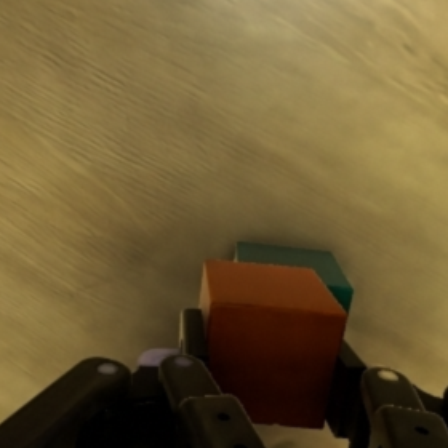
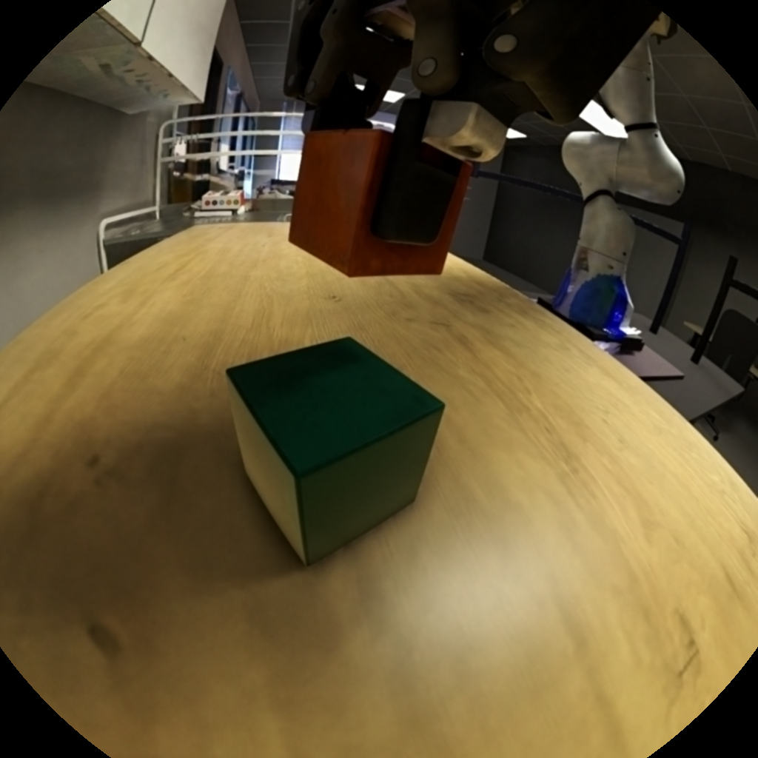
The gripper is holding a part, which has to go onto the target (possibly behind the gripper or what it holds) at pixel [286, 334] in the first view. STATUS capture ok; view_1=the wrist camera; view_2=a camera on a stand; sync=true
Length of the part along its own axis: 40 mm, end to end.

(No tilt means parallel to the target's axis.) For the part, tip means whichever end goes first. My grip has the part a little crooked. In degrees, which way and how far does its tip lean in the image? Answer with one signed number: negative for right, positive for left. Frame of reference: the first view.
5°

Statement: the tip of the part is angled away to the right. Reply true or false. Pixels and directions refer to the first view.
false

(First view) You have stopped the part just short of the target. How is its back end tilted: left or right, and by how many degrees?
Right, 5°

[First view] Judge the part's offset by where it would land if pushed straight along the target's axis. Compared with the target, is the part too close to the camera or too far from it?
Too close

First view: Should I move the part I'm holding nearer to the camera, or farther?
I should move it farther.

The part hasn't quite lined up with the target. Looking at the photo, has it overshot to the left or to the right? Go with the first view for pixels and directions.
It has overshot to the left.
